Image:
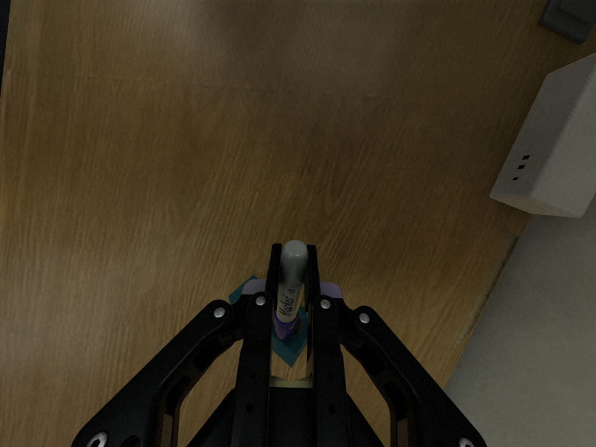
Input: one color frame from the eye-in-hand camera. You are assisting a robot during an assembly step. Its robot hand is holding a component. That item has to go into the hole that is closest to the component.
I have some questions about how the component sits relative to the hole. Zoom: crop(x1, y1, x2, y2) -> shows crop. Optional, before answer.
crop(220, 280, 320, 380)
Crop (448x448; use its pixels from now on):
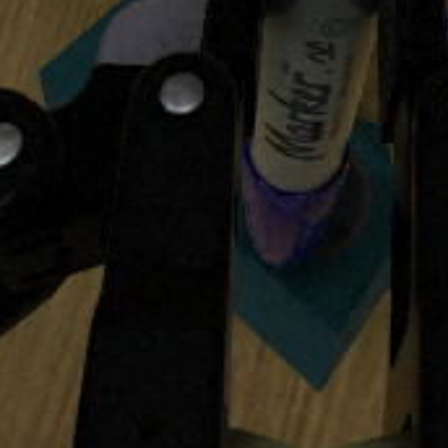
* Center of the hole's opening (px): [313, 193]
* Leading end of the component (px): [284, 231]
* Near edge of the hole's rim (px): [305, 247]
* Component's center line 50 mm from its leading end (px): [298, 129]
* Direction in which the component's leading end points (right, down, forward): [-0.10, 0.75, 0.65]
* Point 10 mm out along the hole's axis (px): [317, 174]
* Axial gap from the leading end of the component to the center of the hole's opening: 8.7 mm
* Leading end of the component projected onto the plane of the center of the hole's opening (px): [282, 246]
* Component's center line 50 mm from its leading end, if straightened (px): [300, 121]
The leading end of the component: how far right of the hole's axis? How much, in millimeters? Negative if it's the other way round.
-5.4
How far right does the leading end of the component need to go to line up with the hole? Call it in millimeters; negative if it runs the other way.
5.4
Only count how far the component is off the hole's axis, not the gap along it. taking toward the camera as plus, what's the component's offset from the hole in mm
+13.5 mm
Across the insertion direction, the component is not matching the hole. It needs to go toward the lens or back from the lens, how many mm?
Back from the lens, 13.5 mm.
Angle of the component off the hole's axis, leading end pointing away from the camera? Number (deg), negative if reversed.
2
